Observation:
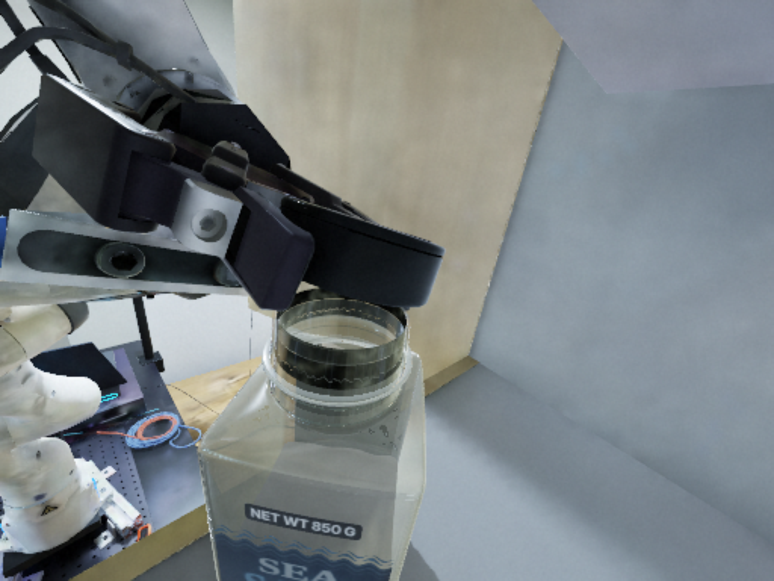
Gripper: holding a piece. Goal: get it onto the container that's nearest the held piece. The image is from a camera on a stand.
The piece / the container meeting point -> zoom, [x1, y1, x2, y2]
[190, 160, 460, 430]
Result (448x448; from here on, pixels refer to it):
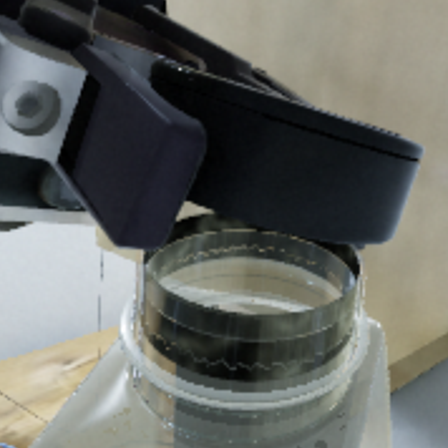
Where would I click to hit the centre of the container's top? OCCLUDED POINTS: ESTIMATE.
(256, 252)
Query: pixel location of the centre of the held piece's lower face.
(268, 194)
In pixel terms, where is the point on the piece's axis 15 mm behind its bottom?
(288, 124)
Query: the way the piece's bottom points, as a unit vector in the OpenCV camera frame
[-0.30, 0.93, 0.20]
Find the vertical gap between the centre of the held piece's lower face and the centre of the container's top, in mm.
13.6 mm
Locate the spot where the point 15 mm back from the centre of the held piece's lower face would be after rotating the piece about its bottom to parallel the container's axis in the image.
(275, 123)
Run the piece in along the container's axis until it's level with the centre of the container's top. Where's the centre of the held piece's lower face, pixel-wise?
(262, 252)
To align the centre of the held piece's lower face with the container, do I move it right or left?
Left
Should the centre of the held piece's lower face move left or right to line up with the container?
Left
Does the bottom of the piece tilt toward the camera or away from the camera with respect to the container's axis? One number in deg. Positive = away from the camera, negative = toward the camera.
-9.6
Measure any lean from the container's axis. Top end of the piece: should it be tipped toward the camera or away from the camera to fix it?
toward
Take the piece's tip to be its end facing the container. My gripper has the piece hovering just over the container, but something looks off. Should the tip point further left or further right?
Further right.
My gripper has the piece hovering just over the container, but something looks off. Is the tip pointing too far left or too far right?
Too far left.
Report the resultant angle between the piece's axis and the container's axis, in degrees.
14.1 deg
